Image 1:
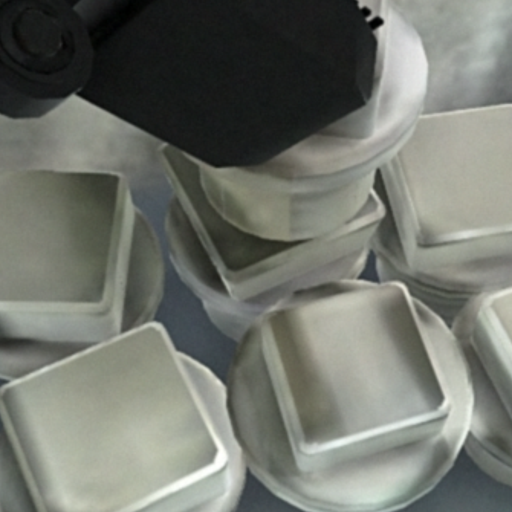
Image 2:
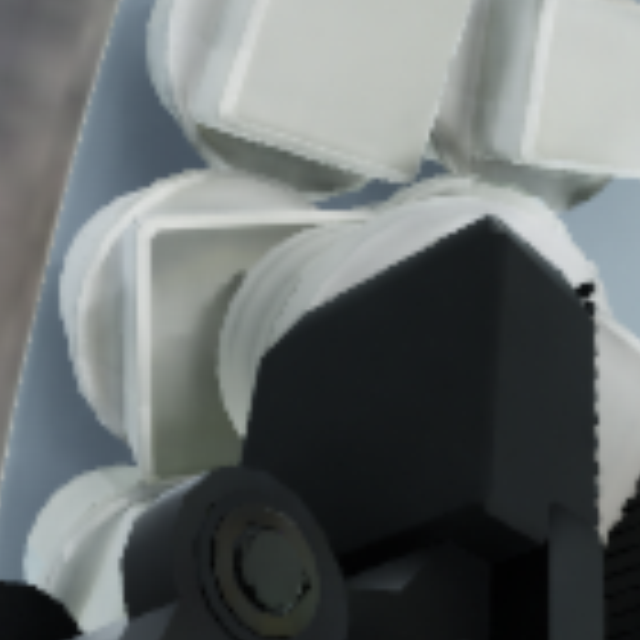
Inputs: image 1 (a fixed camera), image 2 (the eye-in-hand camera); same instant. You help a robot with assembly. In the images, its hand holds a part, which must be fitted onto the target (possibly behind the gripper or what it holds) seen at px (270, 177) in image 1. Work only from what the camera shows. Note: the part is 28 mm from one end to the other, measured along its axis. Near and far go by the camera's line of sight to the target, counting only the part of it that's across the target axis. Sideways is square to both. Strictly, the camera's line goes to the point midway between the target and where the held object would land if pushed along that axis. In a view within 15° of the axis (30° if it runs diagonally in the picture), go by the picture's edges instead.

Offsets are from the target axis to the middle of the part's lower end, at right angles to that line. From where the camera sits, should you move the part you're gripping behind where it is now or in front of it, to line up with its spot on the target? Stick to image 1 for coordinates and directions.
Behind

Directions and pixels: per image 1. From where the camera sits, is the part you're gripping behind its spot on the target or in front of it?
In front

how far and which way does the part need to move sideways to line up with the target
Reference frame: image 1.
2.0 mm left

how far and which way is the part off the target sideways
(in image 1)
2.0 mm right

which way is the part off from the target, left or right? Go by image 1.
right
